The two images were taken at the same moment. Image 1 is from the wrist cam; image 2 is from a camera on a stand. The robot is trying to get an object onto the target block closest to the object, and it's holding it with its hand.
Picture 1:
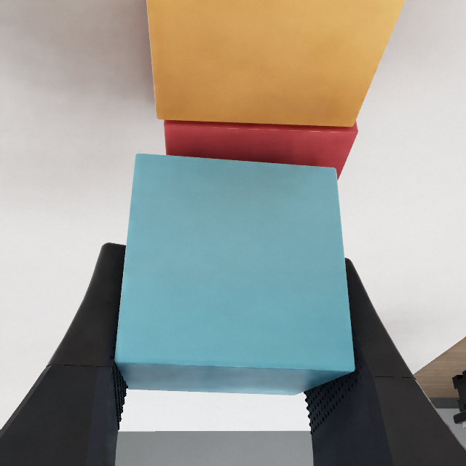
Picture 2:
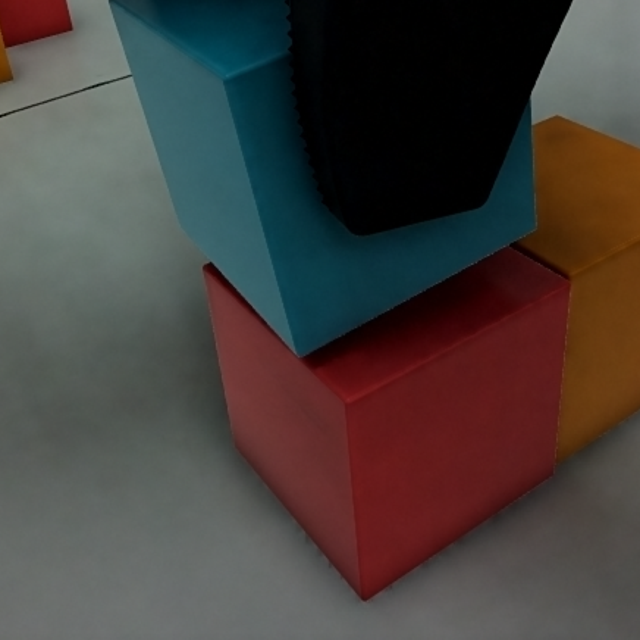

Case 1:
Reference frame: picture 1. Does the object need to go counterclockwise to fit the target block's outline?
Yes

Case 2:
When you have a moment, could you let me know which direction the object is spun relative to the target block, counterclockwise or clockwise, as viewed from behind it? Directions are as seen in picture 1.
Clockwise

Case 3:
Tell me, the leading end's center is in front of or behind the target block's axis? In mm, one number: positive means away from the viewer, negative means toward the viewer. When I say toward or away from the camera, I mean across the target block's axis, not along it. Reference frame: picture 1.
0

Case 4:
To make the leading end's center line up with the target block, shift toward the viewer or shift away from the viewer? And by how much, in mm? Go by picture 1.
0 mm

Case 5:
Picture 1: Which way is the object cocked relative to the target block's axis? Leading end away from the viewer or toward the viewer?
toward

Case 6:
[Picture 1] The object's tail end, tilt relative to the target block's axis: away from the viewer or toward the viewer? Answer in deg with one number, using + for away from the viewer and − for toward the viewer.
7

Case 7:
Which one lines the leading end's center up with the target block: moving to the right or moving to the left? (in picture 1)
right

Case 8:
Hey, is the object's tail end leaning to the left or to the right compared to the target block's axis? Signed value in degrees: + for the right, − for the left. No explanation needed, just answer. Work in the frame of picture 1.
-1
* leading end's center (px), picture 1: [225, 205]
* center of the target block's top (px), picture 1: [252, 186]
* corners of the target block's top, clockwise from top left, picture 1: [162, 124], [360, 131], [318, 232], [170, 228]
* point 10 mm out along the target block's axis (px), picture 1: [254, 222]
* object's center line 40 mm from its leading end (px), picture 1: [223, 383]
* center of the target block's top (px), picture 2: [378, 272]
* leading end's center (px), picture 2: [347, 229]
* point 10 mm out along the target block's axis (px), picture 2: [375, 215]
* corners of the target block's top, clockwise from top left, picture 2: [198, 264], [400, 181], [575, 280], [347, 404]
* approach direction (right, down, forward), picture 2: [0.08, 0.86, 0.51]
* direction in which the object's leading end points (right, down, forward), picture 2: [0.18, 0.82, 0.55]
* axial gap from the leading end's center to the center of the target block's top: 5 mm
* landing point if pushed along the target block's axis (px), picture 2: [349, 256]
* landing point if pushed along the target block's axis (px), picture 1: [225, 187]
